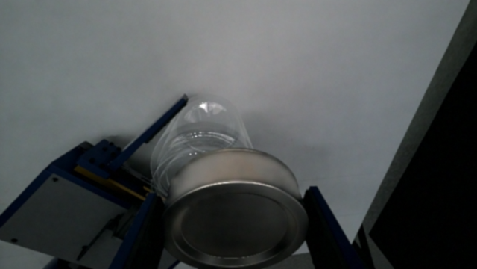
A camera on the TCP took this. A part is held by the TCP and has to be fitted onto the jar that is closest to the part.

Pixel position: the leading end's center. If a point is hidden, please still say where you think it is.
[234, 200]

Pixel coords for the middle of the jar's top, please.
[203, 194]

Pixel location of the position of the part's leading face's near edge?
[237, 146]

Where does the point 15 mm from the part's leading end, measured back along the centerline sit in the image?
[235, 225]

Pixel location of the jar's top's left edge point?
[149, 197]

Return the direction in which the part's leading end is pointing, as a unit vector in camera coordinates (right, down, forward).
[-0.04, -0.48, 0.88]

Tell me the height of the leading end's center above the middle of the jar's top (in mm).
6.4

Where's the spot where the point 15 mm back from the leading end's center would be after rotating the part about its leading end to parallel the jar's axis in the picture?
[237, 224]

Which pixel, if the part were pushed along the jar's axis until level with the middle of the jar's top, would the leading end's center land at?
[233, 192]

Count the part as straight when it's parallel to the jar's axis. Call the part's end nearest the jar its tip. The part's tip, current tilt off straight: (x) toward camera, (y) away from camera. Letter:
x

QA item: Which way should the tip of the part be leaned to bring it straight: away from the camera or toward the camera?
The tip should be leaned 2° away from the camera.

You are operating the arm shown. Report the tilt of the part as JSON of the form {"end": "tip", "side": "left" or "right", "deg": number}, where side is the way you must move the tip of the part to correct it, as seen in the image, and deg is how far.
{"end": "tip", "side": "left", "deg": 4}

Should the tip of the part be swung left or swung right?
It should be swung left.
